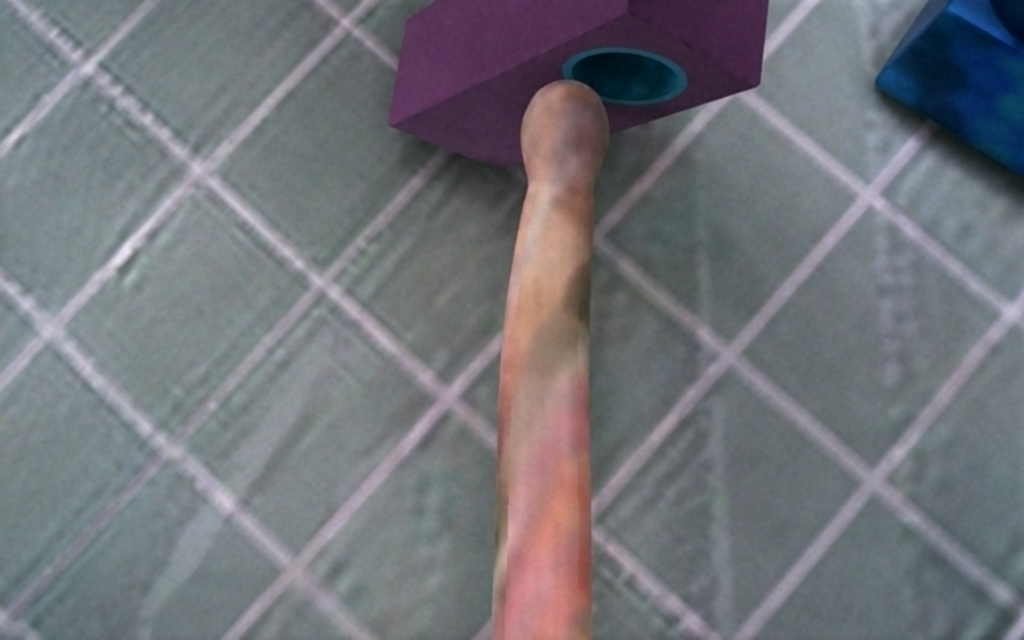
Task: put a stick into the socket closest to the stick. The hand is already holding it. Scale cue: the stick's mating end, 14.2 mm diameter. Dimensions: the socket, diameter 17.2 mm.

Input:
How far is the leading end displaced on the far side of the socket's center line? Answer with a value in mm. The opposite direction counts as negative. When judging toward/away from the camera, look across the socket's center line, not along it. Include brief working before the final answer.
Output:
Leading end at [566, 84], socket at [624, 77]
Gap along the axis ≈ 2.1 mm
Pushed straight in, it lands at [568, 71]
Its miss has a component of 0.7 px farther from the camera
Scale that way ≈ 2.77 px/mm
Offset = 0.7 / 2.77 = 0.3 mm
Answer: 0.3
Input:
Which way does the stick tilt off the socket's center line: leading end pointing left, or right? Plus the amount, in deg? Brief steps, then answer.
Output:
Leading end at [566, 84]
50 mm back along its center line: [560, 389]
If it were straight, that would be at [523, 387]
The difference has a component of 37.6 px right
At about 6.55 px/mm, that's 37.6 / 6.55 = 5.7 mm
Its back end leans asin(5.7 / 50) = 7° that way, so its leading end points left
Answer: 7 deg left
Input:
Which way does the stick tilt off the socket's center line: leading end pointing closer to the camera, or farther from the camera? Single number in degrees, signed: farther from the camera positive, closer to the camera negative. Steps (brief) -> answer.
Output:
If it were straight, the stick would be seen about 65° from end-on
It's seen about 63° from end-on
Its back end leans 65 - 63 = 2° closer to the camera, so its leading end points farther from the camera
Answer: 2
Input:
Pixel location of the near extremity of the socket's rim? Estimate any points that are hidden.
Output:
[629, 52]
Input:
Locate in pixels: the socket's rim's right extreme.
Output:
[677, 84]
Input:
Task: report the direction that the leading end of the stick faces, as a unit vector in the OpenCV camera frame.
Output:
[0.03, -0.98, 0.19]
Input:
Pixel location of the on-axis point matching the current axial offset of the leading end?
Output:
[622, 90]
